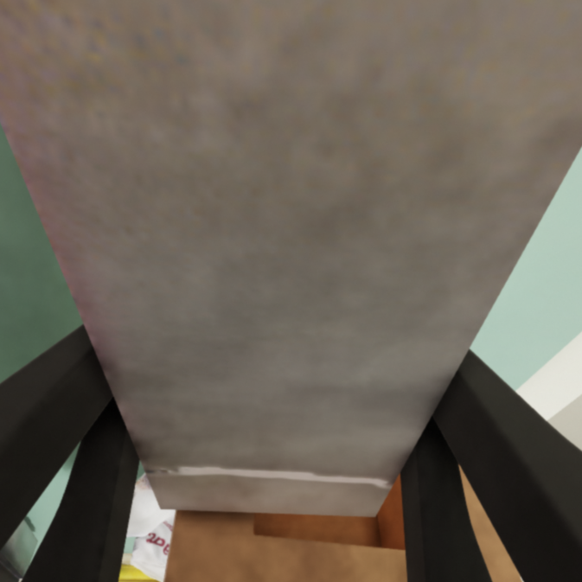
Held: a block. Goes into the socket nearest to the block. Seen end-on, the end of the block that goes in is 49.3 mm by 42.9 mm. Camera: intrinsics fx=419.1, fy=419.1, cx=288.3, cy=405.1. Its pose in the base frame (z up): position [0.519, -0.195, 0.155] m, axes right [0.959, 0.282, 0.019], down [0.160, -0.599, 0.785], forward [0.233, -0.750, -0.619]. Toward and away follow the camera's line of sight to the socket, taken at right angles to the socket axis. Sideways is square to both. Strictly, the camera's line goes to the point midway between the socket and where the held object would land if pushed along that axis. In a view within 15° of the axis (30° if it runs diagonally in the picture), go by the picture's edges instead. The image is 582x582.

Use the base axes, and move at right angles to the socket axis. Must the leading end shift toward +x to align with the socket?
yes
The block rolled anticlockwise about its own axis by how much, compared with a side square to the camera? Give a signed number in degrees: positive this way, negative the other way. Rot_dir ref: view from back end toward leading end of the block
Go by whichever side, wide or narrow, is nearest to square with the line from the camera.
-2
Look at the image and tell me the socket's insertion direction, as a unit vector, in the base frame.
[0.00, -1.00, 0.00]
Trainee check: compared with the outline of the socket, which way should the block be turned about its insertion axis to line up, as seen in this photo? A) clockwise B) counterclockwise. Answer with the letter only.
B
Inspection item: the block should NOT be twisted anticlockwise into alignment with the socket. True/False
False
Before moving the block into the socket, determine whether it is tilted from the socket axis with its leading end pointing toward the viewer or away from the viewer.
away
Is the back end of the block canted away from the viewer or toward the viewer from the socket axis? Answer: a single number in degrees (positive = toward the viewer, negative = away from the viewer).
9
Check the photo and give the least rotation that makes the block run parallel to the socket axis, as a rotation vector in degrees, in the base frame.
[-1, 0, -14]
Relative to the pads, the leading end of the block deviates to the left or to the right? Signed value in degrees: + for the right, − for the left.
1
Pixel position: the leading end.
(272, 434)
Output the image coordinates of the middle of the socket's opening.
(344, 467)
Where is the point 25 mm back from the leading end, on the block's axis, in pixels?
(273, 368)
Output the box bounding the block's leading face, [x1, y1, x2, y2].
[159, 367, 375, 517]
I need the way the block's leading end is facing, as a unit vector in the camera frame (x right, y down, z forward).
[-0.03, 0.60, 0.80]
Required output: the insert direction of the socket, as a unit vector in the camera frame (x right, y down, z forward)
[-0.28, 0.60, 0.75]
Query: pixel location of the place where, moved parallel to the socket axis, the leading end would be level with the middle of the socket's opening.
(265, 448)
